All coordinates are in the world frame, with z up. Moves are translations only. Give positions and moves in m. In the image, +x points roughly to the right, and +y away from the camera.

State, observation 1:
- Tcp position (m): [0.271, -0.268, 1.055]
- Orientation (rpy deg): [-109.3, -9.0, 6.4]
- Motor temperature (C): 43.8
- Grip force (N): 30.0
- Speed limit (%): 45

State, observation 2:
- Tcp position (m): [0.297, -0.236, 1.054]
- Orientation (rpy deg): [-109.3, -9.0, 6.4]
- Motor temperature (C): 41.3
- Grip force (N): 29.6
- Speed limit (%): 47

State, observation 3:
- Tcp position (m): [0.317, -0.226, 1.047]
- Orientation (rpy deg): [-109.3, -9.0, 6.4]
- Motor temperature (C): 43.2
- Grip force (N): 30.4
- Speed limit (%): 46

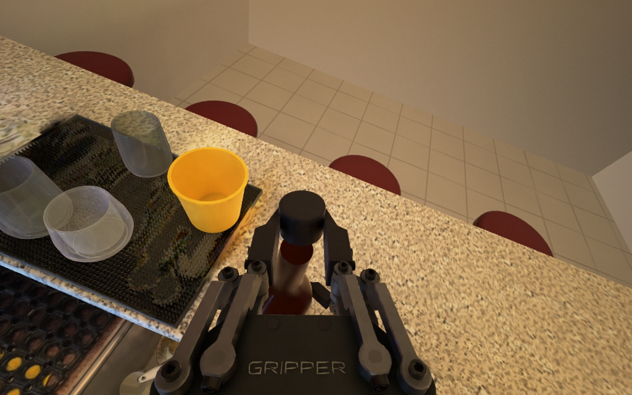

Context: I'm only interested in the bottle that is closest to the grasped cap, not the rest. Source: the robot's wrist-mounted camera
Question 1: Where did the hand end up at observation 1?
[0.271, -0.268, 1.055]
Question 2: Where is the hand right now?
[0.317, -0.226, 1.047]
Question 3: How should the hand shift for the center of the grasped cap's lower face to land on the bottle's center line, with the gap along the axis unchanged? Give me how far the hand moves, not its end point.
[0.002, 0.004, 0.000]
